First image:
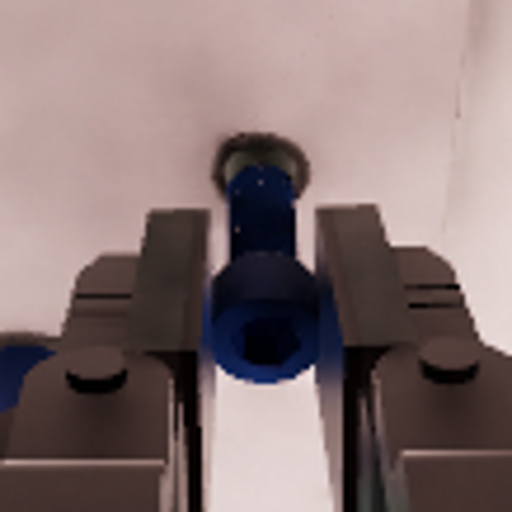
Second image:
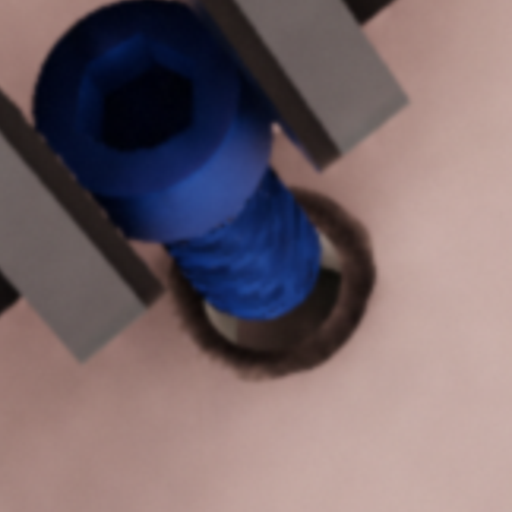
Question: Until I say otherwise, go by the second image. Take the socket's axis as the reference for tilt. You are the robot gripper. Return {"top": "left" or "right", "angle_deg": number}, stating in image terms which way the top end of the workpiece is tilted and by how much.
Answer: {"top": "left", "angle_deg": 2}
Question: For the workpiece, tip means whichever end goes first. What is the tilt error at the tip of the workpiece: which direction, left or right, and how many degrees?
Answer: Right, 2°
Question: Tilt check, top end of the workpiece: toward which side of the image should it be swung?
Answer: Right
